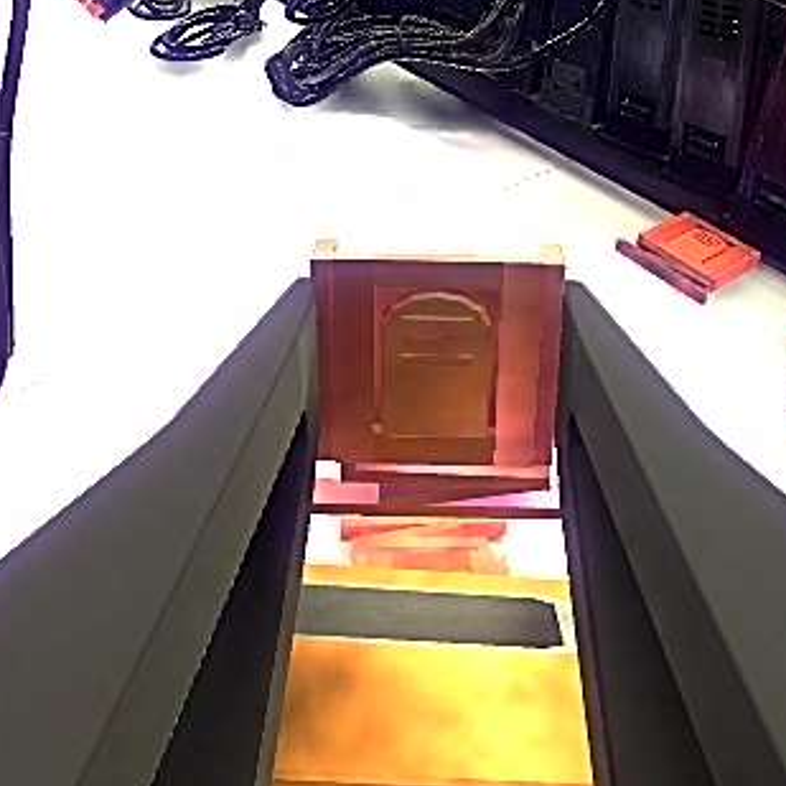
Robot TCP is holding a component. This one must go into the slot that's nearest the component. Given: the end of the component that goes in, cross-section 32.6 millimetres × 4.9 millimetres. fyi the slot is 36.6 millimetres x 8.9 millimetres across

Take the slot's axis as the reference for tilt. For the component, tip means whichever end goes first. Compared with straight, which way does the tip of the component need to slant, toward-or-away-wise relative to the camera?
Toward the camera
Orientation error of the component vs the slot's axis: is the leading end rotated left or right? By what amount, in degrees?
Right, 4°
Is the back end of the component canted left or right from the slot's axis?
Left
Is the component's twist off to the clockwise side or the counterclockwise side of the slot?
clockwise
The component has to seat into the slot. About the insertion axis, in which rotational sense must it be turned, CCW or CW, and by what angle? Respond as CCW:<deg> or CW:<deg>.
CCW:2
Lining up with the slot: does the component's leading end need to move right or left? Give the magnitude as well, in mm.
Left, 0.4 mm
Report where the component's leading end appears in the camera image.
(432, 504)
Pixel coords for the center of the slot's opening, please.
(417, 615)
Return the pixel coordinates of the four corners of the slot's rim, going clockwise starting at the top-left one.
(277, 582), (553, 599), (565, 649), (266, 632)
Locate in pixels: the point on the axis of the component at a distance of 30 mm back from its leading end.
(437, 297)
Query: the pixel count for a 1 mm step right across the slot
7.9
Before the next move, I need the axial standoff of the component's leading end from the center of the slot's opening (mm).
14.6 mm
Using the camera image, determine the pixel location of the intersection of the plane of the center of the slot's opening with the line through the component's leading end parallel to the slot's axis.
(420, 616)
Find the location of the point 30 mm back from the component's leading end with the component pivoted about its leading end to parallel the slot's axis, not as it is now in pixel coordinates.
(458, 271)
